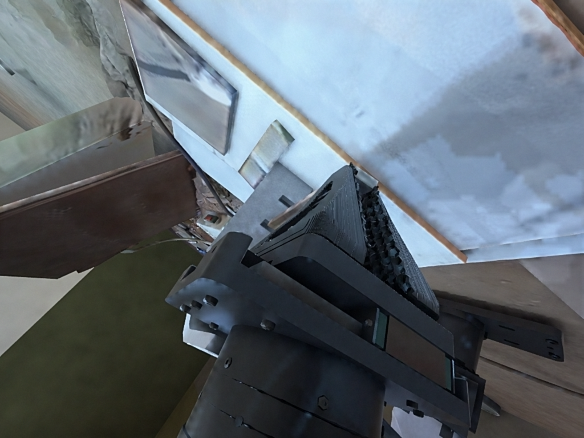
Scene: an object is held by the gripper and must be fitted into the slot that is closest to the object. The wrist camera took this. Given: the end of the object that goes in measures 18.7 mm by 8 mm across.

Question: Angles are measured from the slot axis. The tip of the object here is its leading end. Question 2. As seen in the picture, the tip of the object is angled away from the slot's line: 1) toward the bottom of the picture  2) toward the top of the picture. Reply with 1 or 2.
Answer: 1
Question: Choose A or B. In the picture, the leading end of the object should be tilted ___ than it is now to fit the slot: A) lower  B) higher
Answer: B
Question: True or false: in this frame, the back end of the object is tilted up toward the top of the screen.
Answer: True
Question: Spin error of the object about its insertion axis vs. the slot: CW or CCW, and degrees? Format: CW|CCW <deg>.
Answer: CCW 6
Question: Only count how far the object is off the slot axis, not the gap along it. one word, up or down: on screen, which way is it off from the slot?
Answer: down
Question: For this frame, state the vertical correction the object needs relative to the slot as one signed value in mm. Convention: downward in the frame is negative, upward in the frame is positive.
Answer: +5.7 mm
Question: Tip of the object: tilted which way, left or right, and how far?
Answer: 12° to the left
